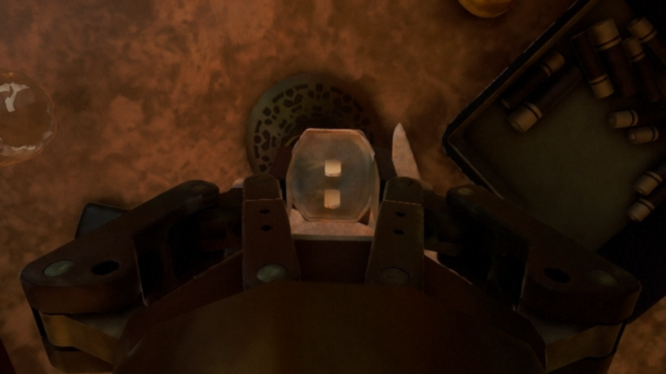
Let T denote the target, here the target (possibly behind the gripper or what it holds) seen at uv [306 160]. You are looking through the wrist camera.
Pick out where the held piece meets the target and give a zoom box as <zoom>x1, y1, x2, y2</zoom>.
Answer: <zoom>240, 80, 440, 280</zoom>
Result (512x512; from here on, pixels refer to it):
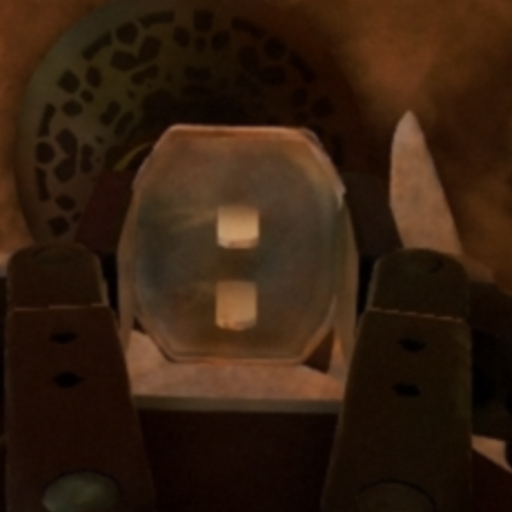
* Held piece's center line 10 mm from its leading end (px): (237, 265)

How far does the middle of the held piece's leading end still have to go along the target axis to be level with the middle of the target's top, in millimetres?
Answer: Hard to tell when looking along the axis: roughly 14 to 35 mm. A look from the side would settle it.
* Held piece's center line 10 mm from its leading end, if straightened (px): (237, 256)
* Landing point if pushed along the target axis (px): (238, 219)
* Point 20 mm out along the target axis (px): (162, 223)

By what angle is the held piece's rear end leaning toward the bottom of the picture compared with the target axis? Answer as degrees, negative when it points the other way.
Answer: 7.8
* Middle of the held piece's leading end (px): (237, 245)
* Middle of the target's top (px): (170, 207)
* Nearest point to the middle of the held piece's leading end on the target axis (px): (158, 232)

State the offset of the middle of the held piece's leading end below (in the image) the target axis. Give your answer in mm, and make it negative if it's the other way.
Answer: 2.3

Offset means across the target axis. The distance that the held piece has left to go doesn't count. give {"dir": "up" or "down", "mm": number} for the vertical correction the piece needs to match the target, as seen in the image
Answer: {"dir": "up", "mm": 2.3}
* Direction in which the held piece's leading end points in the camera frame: [0.00, -0.33, 0.95]
